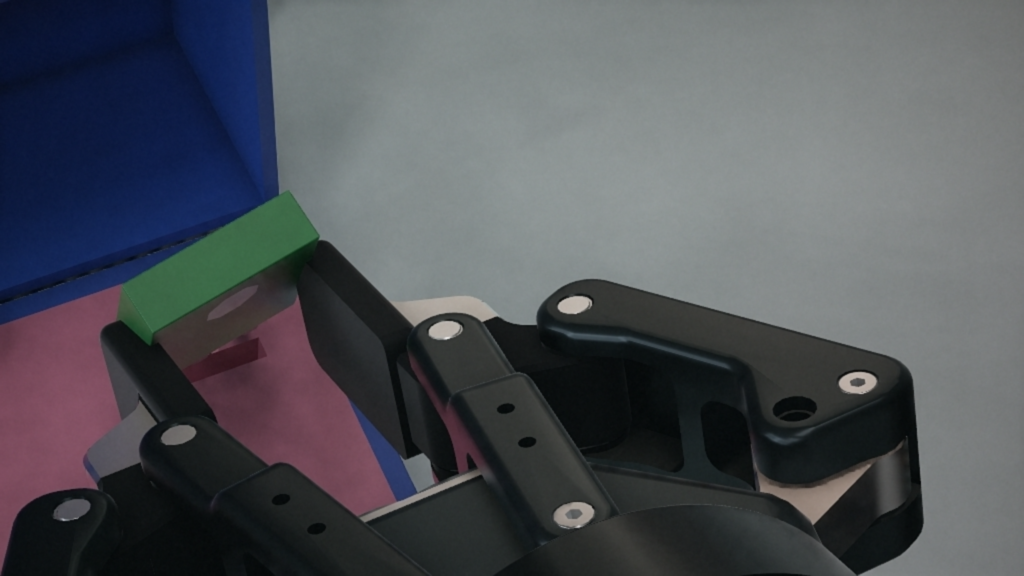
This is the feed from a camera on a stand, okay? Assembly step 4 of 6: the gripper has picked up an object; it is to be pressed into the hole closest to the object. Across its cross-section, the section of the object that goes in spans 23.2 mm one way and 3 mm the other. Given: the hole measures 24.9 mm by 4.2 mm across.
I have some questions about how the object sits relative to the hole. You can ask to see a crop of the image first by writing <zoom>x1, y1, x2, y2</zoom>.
<zoom>0, 70, 380, 450</zoom>
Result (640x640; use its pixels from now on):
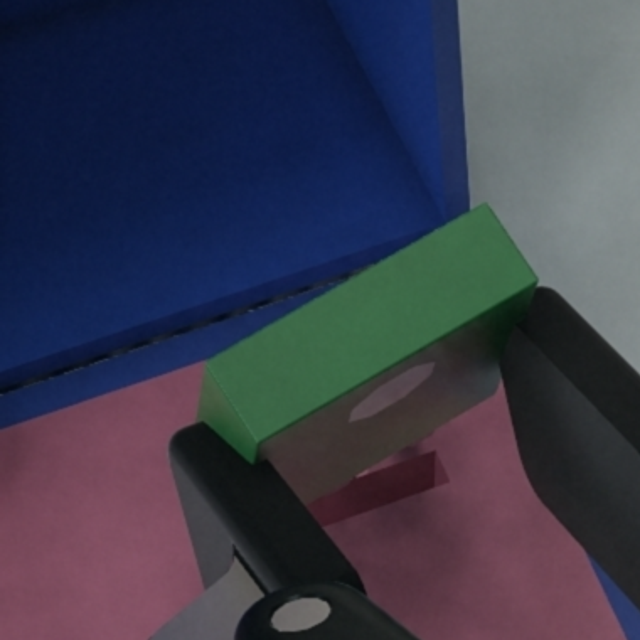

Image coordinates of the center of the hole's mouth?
(329, 506)

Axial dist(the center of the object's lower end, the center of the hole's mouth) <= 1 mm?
yes

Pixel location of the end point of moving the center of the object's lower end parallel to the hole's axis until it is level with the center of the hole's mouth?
(327, 491)

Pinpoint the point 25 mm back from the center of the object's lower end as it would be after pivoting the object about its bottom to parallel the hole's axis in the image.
(325, 368)

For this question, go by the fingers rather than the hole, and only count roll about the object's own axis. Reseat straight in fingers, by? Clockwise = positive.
+9°

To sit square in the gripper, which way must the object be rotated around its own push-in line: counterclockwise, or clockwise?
It must be rotated clockwise, by 9 degrees.

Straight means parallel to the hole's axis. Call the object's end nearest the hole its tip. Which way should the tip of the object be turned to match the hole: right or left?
Right

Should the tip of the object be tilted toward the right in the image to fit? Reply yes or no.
yes

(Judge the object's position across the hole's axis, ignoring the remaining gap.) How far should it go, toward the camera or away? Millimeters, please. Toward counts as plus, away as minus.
+1.7 mm

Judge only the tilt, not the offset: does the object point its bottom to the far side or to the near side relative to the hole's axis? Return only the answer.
far side

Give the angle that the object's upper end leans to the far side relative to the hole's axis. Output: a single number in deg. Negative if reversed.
-12

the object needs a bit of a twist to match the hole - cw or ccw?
cw

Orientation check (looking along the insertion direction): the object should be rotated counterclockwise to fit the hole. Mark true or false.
False
